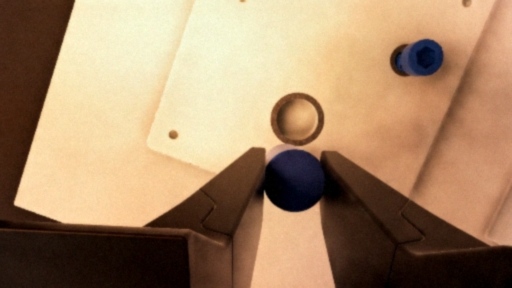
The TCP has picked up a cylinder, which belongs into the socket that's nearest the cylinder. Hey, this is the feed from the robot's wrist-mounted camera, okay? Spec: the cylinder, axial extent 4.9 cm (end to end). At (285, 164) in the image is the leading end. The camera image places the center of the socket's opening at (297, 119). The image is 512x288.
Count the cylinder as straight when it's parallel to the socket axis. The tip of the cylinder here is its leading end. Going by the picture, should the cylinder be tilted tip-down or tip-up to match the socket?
tip-up
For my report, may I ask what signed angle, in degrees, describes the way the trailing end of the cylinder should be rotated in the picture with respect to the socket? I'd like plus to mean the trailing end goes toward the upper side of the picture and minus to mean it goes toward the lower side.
-6.3°
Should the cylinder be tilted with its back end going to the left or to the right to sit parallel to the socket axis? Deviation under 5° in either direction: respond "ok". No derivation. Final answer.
ok
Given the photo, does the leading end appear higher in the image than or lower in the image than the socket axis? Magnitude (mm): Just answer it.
lower, 15.8 mm
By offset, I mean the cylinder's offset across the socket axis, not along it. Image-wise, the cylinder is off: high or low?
Low
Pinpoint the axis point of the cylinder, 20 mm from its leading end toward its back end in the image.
(288, 169)
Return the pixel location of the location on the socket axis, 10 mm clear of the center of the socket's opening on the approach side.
(299, 121)
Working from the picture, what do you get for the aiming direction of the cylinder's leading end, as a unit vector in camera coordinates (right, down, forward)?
[0.02, -0.03, 1.00]
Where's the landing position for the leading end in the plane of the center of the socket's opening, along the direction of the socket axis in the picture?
(282, 157)
